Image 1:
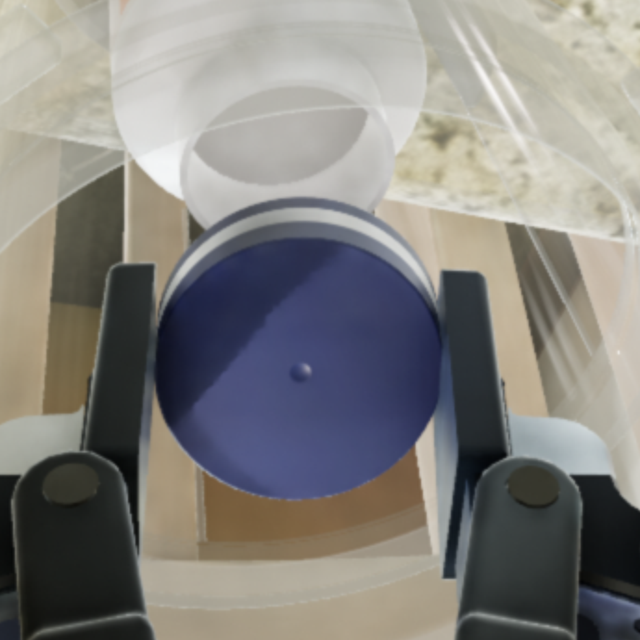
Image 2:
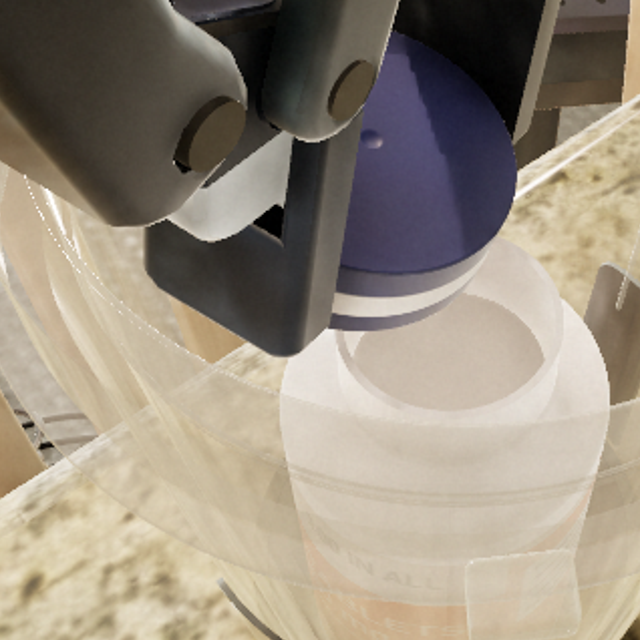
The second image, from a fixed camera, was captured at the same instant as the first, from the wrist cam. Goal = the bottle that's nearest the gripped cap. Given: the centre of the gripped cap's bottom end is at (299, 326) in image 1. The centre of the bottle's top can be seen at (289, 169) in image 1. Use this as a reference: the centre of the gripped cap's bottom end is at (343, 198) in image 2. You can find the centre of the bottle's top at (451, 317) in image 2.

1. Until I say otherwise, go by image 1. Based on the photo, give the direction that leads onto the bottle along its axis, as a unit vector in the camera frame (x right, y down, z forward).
[-0.20, -0.51, 0.84]

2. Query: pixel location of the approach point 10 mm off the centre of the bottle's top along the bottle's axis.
(297, 212)

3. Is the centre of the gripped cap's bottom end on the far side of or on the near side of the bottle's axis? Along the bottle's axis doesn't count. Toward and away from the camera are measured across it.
far side

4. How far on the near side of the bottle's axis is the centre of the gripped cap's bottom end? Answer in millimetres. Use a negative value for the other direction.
-16.7

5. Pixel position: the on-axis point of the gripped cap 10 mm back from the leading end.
(300, 360)

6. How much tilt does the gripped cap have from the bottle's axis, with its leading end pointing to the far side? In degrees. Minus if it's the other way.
17.9

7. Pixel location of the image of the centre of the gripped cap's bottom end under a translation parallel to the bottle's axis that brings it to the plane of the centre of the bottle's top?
(287, 258)

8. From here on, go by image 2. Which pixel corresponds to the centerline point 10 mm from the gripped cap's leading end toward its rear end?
(364, 154)

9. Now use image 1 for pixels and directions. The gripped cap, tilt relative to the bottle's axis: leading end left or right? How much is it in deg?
3.7° right

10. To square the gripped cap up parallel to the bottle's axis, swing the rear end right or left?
right

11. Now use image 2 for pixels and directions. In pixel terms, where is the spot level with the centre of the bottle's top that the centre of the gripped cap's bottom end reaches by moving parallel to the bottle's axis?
(349, 264)

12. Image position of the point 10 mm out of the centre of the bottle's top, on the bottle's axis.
(452, 276)

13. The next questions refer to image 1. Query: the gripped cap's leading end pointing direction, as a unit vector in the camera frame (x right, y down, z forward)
[-0.10, -0.23, 0.97]

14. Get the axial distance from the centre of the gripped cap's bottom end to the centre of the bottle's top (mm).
14.9

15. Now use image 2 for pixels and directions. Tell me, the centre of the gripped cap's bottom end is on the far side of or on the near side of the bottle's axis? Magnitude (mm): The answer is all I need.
9.9 mm to the far side

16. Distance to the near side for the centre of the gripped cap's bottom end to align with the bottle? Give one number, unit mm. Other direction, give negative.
9.9
